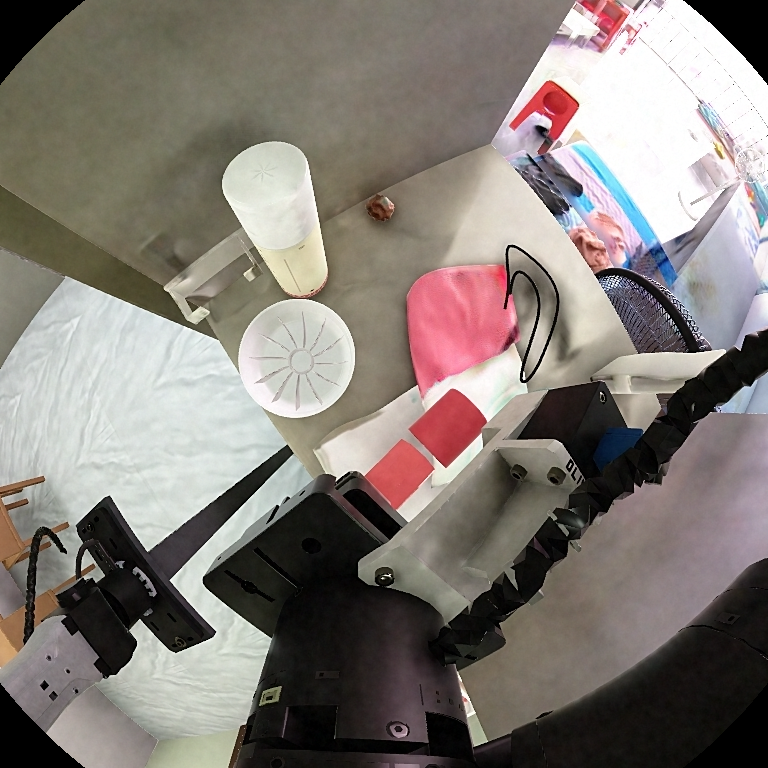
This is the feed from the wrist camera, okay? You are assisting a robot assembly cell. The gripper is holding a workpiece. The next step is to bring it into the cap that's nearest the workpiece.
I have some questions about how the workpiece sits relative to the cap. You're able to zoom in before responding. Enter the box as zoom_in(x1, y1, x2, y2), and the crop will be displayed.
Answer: zoom_in(360, 390, 480, 510)
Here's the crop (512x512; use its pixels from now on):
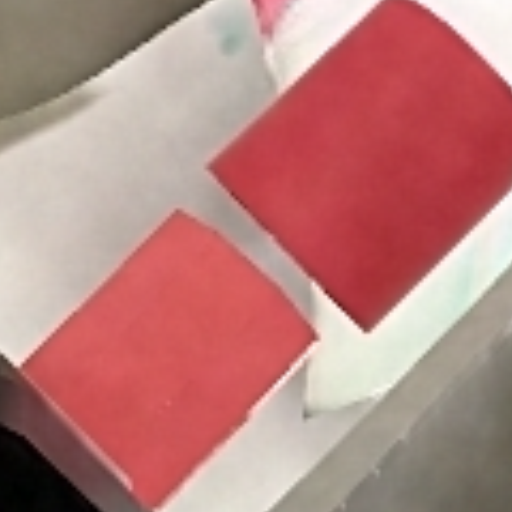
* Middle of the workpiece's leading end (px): [247, 280]
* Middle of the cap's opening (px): [285, 250]
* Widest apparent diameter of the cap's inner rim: 221 px
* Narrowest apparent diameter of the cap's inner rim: 3 px
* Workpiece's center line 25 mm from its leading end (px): [121, 409]
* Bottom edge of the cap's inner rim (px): [362, 330]
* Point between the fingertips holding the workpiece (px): [33, 471]
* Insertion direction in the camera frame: [0.72, -0.69, 0.05]
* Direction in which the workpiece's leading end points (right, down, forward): [0.70, -0.67, 0.24]
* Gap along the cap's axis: 6.7 mm
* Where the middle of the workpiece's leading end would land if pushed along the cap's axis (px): [282, 246]
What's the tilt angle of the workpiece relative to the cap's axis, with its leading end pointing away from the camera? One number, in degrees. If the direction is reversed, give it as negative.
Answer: 11.2
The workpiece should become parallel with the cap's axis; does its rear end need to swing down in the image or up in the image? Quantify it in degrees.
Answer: Up, 2.8 deg
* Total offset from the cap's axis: 5.7 mm
